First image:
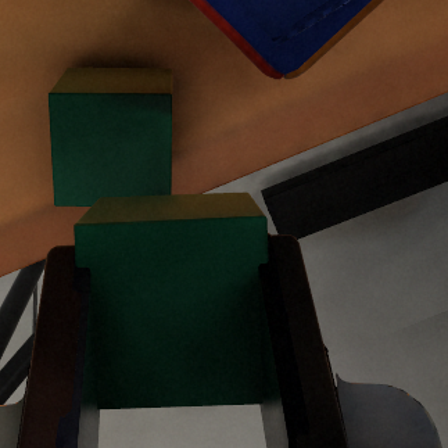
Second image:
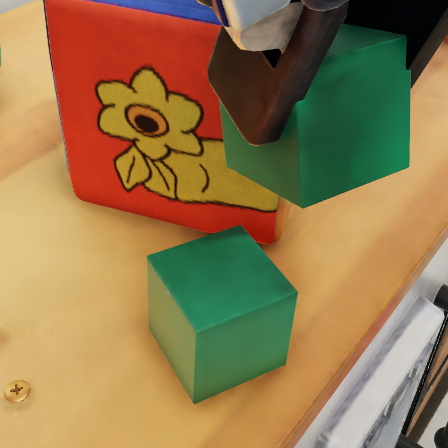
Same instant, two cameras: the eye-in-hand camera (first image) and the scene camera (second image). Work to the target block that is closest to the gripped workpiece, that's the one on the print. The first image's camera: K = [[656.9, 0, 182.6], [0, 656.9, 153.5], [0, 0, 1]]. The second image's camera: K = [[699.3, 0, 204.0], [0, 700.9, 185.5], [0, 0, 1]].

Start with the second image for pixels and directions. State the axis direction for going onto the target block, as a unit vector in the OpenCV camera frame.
[-0.04, 0.79, 0.62]
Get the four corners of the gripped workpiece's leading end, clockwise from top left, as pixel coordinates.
(225, 167), (324, 133), (410, 167), (302, 210)
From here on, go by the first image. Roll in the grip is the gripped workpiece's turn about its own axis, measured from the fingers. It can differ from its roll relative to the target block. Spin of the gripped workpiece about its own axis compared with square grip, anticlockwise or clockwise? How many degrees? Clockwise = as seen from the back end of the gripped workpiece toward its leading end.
0.1 degrees clockwise
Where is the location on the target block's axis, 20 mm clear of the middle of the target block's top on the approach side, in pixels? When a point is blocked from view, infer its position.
(102, 183)
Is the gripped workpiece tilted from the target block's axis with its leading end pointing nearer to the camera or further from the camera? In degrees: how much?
15.4 degrees further
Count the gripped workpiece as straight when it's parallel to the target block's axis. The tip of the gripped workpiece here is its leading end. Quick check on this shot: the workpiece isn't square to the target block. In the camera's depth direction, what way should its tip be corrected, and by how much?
Toward the camera, 15.4°
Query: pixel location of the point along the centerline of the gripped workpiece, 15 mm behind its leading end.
(175, 289)
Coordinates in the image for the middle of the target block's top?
(111, 152)
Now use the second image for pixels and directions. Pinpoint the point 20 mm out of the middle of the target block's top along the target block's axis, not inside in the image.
(224, 213)
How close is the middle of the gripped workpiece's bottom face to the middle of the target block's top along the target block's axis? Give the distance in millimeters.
36.3 mm
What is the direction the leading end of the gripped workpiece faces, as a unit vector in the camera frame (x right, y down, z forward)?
[0.11, 0.90, 0.42]
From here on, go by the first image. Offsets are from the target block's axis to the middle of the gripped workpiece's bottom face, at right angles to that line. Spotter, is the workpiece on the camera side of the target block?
No
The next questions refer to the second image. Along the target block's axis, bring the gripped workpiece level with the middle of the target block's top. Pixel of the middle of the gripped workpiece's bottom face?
(295, 281)
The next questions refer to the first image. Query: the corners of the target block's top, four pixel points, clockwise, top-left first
(46, 92), (172, 93), (171, 208), (53, 207)
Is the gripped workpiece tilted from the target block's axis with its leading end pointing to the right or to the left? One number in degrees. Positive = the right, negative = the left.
2.9
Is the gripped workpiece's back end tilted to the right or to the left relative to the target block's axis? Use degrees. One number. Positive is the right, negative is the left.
-2.9
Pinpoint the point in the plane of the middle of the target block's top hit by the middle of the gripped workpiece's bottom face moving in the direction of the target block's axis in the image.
(176, 195)
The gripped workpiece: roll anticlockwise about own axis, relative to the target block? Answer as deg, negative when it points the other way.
2.7
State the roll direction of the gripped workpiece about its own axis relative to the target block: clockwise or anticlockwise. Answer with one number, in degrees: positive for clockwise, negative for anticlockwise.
-2.7
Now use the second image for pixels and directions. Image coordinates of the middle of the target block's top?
(220, 272)
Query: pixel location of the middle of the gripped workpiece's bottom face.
(314, 167)
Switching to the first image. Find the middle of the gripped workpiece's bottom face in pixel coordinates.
(176, 268)
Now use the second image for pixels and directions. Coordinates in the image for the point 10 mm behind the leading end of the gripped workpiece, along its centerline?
(312, 125)
